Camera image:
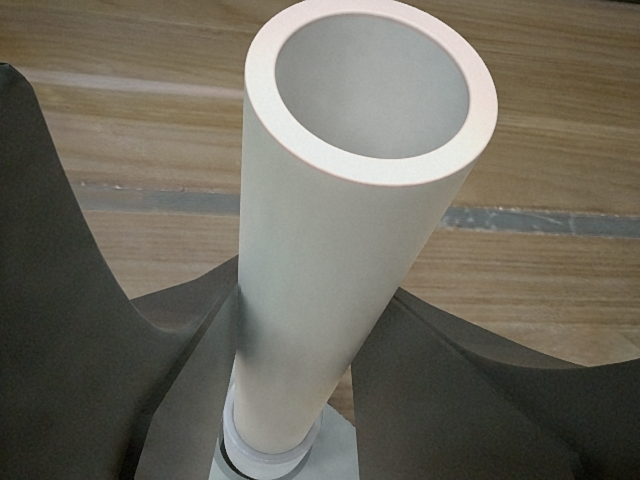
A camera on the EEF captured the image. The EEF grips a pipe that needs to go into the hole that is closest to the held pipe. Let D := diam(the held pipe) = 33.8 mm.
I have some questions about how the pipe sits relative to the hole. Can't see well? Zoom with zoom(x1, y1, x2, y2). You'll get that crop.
zoom(180, 250, 410, 480)
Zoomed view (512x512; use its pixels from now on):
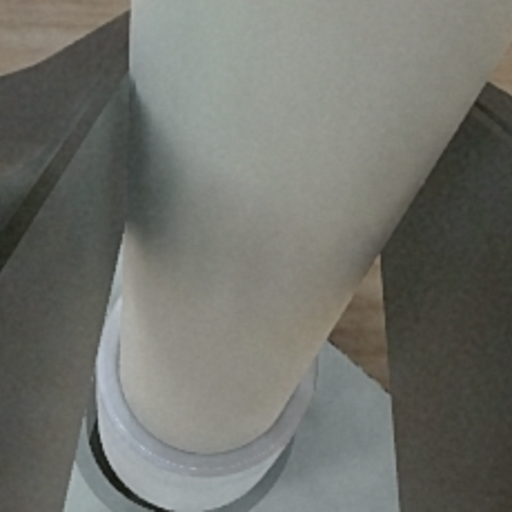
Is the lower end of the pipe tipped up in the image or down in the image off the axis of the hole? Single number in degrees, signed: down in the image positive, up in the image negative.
-2
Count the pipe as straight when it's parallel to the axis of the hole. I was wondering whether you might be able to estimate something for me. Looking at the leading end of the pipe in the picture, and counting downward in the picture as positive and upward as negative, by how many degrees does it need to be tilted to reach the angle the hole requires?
+2°
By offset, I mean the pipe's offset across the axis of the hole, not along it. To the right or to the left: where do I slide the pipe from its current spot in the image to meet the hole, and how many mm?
To the left, 1.4 mm
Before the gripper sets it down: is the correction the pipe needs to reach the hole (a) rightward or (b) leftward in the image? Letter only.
b
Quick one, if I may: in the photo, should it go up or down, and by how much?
Up, 0.8 mm
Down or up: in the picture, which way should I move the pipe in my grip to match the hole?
up
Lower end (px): [192, 412]
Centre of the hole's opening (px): [183, 410]
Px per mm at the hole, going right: 5.5
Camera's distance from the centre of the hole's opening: 24.2 cm
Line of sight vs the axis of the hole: 13 deg
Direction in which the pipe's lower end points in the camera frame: [-0.14, 0.49, 0.86]
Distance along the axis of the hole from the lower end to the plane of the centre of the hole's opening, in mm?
Hard to tell from nearly end-on: roughly 0 to 21 mm. A side view would settle it.
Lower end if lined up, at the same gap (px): [184, 408]
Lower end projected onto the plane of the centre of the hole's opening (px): [191, 415]
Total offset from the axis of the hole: 1.6 mm
